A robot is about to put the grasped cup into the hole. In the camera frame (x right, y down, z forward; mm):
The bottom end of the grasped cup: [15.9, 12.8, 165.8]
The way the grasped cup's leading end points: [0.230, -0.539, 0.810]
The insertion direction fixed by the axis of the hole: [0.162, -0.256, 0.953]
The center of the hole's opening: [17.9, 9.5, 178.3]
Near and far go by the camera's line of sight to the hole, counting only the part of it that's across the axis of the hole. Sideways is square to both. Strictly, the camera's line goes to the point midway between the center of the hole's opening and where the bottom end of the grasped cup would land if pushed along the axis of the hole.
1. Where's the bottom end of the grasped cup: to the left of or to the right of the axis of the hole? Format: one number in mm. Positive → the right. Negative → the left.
0.2
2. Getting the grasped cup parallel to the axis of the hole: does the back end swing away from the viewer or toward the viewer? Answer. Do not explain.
Toward
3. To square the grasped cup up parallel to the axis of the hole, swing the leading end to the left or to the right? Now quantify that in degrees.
Left, 1°
